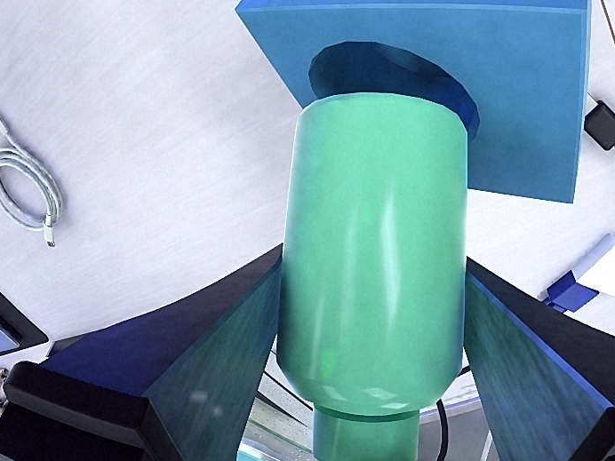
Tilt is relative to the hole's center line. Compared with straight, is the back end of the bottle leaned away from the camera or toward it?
Away from the camera

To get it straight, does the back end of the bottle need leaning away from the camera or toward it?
Toward the camera

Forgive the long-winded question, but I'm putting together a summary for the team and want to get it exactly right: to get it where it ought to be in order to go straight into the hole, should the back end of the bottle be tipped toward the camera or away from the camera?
Toward

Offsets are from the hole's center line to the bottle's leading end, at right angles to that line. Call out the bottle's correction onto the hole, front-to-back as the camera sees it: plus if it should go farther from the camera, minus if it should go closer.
+3 mm

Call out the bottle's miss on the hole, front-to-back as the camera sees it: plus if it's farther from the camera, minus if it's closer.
-3 mm

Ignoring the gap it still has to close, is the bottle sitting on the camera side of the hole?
Yes

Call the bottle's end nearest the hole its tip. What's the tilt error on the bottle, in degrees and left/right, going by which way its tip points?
18° left

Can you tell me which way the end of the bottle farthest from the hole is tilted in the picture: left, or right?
Right

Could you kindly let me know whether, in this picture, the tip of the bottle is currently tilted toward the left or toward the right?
The tip is tilted toward the left.
